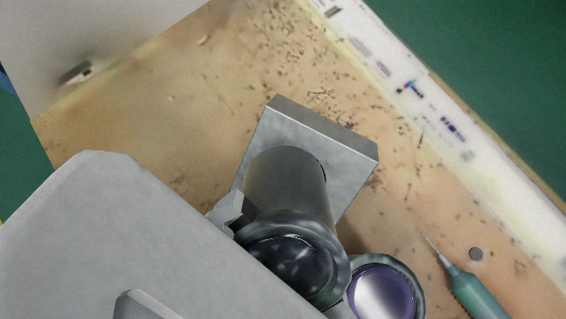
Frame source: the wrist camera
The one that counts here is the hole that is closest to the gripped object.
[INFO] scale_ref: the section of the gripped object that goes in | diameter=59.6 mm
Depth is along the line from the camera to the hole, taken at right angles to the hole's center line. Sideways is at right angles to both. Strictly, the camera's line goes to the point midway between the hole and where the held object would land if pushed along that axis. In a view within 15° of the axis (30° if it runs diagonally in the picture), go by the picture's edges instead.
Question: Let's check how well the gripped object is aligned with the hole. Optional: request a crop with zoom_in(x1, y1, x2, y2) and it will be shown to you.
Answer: zoom_in(190, 80, 410, 300)
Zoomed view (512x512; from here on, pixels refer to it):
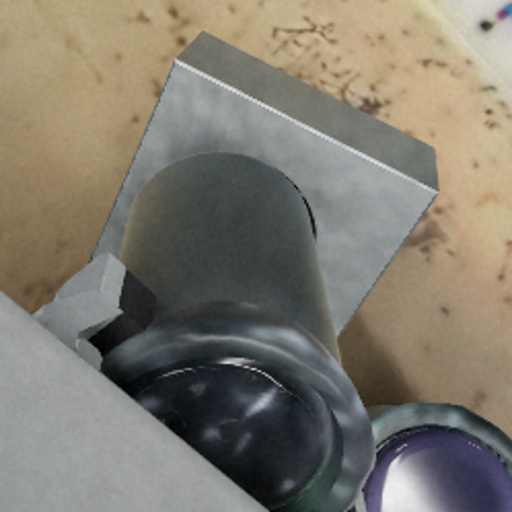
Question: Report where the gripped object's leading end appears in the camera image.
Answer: (218, 230)
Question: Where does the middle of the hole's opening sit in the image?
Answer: (230, 231)
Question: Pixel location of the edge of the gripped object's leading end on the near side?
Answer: (250, 154)
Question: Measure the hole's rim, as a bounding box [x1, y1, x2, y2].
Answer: [149, 153, 315, 303]
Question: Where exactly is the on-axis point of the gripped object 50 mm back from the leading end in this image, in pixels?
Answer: (218, 324)
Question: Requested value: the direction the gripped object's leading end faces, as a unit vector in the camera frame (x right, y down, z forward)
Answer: [0.01, -0.45, 0.90]
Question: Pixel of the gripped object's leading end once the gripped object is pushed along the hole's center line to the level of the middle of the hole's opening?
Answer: (229, 207)
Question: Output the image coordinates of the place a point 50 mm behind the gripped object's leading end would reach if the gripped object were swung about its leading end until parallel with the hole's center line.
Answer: (178, 320)
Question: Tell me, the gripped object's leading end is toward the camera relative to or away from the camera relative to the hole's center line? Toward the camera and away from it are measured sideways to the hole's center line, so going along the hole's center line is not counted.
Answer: Toward
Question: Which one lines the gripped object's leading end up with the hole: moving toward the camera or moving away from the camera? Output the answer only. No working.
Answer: Away
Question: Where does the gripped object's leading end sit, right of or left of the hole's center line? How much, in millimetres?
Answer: Left, 4 mm
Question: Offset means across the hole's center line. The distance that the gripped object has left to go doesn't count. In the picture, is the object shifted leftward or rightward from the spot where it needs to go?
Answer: It's shifted leftward.
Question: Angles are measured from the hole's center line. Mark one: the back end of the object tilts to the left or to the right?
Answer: right
